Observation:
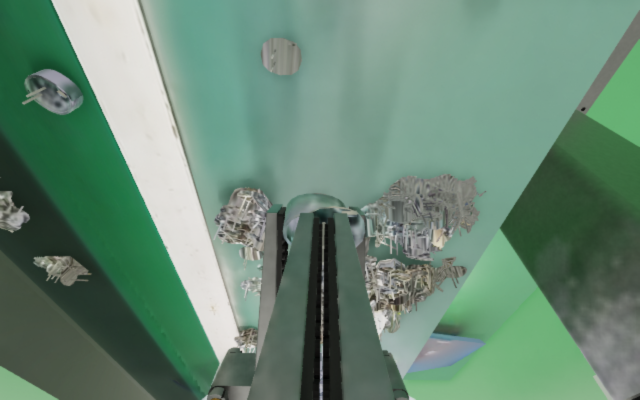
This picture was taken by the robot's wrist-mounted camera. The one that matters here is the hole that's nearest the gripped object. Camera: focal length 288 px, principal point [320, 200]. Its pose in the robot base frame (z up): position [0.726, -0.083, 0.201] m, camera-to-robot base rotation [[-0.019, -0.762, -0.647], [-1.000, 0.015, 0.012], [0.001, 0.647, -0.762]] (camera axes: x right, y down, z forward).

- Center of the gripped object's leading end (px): [333, 229]
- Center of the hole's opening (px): [315, 233]
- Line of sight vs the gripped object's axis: 33°
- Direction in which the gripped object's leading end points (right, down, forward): [0.02, -0.45, 0.89]
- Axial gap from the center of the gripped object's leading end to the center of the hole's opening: 5 mm
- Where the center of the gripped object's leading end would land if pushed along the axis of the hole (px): [332, 220]

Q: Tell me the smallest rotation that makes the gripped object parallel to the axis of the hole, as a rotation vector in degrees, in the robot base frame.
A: [1, -13, 0]

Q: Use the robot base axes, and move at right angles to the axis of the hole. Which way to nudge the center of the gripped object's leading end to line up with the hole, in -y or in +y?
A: +y

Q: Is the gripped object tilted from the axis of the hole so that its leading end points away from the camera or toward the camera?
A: Away

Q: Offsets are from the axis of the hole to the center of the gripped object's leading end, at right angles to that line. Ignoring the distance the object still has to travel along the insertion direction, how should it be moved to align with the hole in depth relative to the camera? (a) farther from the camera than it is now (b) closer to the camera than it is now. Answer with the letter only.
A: a

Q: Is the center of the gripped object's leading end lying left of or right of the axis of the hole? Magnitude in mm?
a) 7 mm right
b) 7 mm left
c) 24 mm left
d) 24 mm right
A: a

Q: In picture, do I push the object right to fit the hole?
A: No

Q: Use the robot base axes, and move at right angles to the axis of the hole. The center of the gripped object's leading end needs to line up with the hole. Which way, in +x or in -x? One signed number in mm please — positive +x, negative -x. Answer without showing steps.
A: -8

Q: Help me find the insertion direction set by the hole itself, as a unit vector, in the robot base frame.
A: [0.00, 0.00, -1.00]
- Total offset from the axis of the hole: 10 mm
